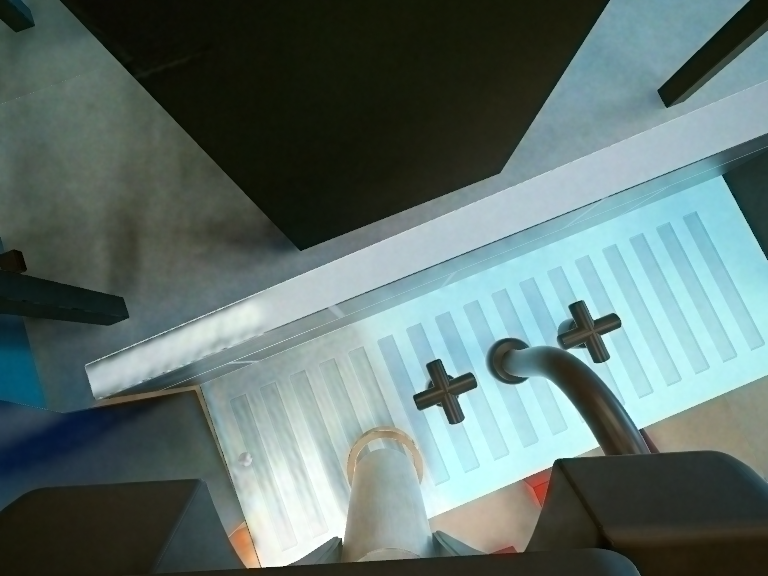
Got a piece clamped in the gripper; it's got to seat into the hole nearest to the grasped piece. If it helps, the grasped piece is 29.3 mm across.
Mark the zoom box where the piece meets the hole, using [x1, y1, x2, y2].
[250, 336, 490, 576]
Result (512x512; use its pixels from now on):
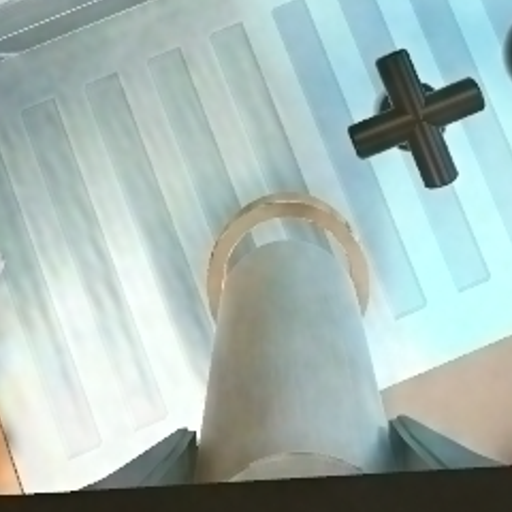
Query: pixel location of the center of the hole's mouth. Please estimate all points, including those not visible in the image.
[288, 285]
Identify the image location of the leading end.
[288, 308]
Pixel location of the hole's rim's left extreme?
[222, 285]
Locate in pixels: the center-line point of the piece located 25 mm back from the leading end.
[290, 358]
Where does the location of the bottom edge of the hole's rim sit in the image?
[288, 355]
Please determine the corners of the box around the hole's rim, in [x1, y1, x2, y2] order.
[223, 217, 353, 354]
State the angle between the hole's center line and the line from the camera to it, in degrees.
13
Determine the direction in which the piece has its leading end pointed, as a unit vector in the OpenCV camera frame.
[-0.01, 0.05, 1.00]
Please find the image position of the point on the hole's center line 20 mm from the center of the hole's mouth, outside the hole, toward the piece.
[288, 306]
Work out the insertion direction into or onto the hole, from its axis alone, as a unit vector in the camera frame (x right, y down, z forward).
[0.00, 0.15, 0.99]
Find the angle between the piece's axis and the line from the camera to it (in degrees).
20
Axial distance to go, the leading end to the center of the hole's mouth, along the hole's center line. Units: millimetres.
Unclear from nearly end-on: about 24 to 51 mm. A look from the side would settle it.
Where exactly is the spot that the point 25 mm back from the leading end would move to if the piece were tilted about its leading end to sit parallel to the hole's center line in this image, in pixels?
[289, 344]
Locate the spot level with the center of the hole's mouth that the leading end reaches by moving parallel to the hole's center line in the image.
[288, 270]
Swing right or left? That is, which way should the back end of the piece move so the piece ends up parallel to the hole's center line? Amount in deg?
1° left
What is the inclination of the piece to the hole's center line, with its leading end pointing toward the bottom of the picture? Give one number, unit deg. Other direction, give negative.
-6
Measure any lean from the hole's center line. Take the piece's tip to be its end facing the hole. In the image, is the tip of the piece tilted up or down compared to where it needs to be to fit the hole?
up
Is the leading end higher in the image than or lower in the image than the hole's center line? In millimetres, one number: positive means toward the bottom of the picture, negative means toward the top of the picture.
-4
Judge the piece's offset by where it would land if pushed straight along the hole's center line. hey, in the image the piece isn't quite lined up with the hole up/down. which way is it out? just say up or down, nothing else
up
